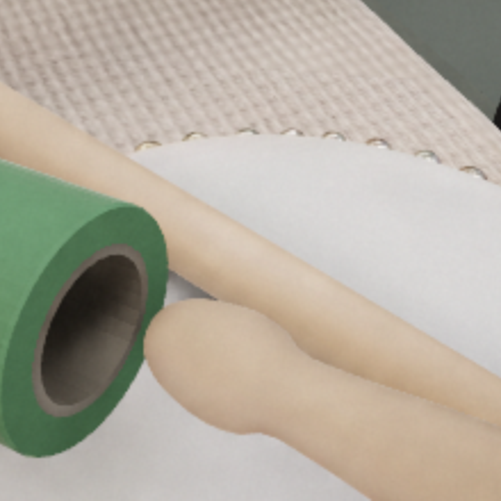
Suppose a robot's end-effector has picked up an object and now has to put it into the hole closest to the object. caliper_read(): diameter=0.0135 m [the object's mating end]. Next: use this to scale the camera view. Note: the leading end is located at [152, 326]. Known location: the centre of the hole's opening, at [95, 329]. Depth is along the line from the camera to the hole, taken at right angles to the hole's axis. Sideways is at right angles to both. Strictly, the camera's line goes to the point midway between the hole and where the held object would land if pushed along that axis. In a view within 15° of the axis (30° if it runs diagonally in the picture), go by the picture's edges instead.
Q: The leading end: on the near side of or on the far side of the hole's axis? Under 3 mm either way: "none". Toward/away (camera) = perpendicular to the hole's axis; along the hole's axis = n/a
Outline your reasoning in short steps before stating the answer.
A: Leading end at [152, 326], hole at [95, 329]
Gap along the axis ≈ 6.0 mm
Pushed straight in, it lands at [111, 310]
Its miss has a component of 7.4 px to the far side
Scale that way ≈ 4.27 px/mm
Offset = 7.4 / 4.27 = 1.7 mm
Final answer: none

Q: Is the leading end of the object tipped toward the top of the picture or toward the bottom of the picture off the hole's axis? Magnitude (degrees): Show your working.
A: Leading end at [152, 326]
30 mm back along its center line: [386, 444]
If it were straight, that would be at [388, 422]
The difference has a component of 20.7 px toward the bottom of the picture
At about 9.93 px/mm, that's 20.7 / 9.93 = 2.1 mm
Its tail end leans asin(2.1 / 30) = 4° that way, so its leading end points toward the top of the picture
Final answer: Up, 4°

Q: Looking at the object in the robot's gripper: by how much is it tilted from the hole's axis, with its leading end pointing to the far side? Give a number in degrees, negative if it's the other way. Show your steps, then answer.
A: If it were straight, the object would be seen about 62° from end-on
It's seen about 71° from end-on
Its tail end leans 71 - 62 = 9° to the far side, so its leading end points to the near side
Final answer: -9
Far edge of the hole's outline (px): [129, 342]
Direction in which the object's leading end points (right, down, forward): [-0.89, -0.35, 0.29]
